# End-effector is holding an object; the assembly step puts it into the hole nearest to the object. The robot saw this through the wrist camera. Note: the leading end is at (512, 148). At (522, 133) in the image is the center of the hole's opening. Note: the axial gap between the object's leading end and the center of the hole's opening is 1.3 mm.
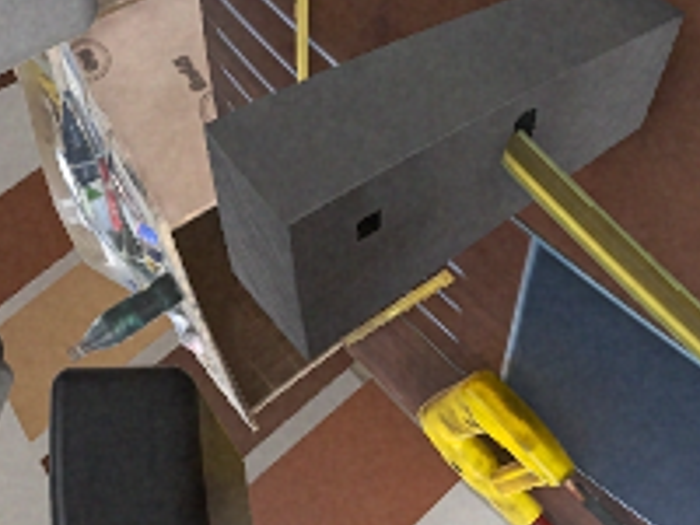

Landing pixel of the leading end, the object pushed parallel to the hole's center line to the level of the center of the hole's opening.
(507, 144)
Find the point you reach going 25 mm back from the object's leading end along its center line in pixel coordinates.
(589, 226)
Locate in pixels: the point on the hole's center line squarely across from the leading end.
(527, 136)
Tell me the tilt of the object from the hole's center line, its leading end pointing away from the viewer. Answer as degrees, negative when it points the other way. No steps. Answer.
0.8
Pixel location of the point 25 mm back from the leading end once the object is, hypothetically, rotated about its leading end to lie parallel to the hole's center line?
(599, 214)
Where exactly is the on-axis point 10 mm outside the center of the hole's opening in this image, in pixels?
(556, 158)
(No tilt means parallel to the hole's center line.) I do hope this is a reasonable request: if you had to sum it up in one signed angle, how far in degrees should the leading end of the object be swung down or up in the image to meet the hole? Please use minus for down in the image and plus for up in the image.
-7.4°
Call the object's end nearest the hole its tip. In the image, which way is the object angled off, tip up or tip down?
Tip up
